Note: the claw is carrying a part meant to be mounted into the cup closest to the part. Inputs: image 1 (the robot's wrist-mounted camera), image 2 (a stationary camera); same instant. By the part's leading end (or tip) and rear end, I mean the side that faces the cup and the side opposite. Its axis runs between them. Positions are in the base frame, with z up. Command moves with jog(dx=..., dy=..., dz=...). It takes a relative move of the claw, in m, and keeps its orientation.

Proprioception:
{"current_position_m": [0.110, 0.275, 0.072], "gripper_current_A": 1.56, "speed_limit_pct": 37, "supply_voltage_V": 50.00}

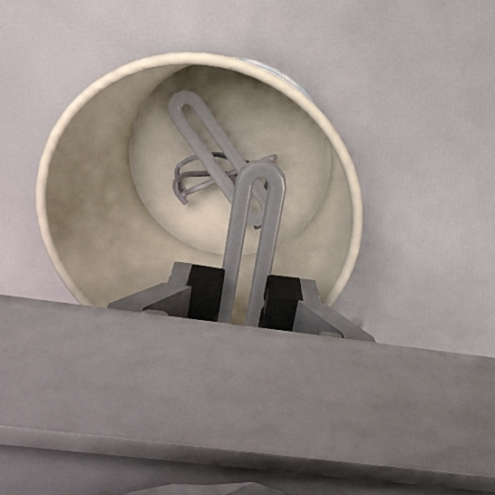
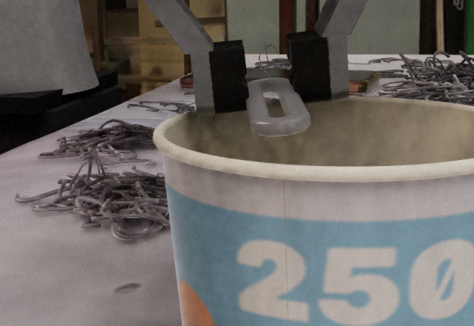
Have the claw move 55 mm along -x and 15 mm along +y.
jog(dx=-0.055, dy=0.015, dz=0.000)
